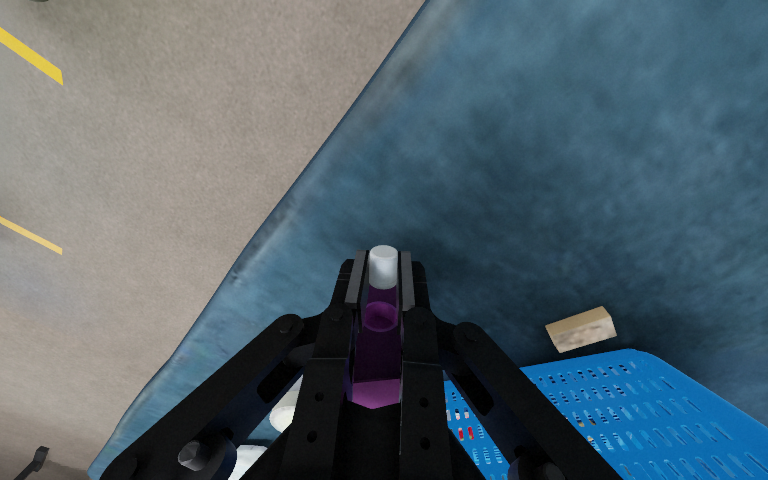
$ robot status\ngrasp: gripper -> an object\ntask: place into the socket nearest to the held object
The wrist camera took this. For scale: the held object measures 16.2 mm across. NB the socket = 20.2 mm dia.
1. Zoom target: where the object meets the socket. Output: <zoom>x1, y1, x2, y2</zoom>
<zoom>320, 230, 460, 370</zoom>
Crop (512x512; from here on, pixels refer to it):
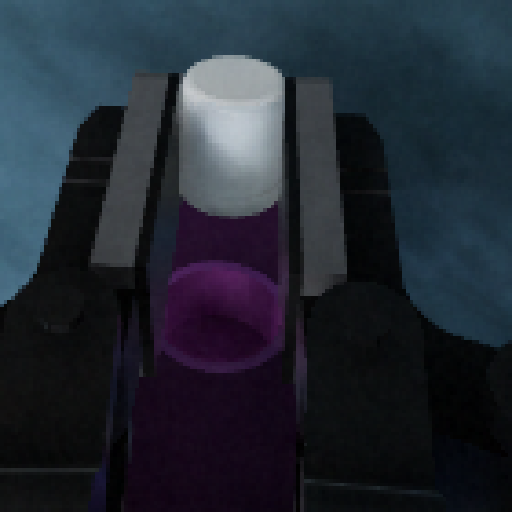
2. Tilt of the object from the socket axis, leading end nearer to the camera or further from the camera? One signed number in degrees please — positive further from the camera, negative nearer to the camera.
-1
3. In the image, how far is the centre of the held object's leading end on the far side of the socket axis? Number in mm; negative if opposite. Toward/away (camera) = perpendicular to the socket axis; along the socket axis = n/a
2.5
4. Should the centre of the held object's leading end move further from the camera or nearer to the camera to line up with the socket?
nearer
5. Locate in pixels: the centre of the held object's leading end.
x=230, y=183
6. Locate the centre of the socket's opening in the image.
x=219, y=313
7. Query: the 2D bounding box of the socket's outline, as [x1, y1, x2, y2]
[157, 268, 280, 362]
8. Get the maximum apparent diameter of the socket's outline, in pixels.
123 px
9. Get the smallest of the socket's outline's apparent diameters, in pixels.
94 px
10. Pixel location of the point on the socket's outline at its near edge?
x=215, y=363
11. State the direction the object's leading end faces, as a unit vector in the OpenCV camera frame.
[-0.04, 0.88, 0.48]
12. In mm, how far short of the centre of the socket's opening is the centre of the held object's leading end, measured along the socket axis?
24.9 mm
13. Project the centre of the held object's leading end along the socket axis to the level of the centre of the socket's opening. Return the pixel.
x=220, y=301
